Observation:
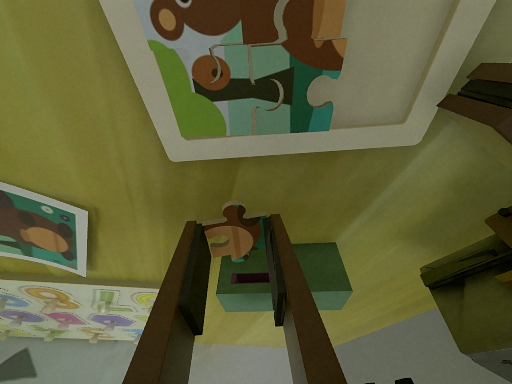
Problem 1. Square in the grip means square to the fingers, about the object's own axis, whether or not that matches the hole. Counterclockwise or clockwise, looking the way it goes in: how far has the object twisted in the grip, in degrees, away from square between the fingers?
counterclockwise, 6 degrees

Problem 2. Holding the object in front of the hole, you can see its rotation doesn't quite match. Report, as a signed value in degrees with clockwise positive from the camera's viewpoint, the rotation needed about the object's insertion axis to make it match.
+12 degrees

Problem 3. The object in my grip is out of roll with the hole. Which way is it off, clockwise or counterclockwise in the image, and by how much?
Counterclockwise, by 12°.

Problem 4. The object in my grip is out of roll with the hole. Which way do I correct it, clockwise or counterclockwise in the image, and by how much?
Clockwise, by 12°.

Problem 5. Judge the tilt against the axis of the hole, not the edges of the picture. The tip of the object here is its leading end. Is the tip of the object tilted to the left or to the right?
The tip is tilted to the left.

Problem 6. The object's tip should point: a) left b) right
b

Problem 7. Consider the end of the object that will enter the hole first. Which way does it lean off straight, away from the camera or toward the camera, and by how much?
Away from the camera, 3°

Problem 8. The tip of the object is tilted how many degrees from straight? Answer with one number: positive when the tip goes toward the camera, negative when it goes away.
-3°

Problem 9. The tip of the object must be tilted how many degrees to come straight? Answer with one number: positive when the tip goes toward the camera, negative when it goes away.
+3°

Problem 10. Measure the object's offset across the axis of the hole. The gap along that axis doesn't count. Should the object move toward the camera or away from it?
toward

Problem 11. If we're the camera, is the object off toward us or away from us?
away from us

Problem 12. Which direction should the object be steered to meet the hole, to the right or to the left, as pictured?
It should be steered to the right.

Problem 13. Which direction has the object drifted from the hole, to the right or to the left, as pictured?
It has drifted to the left.
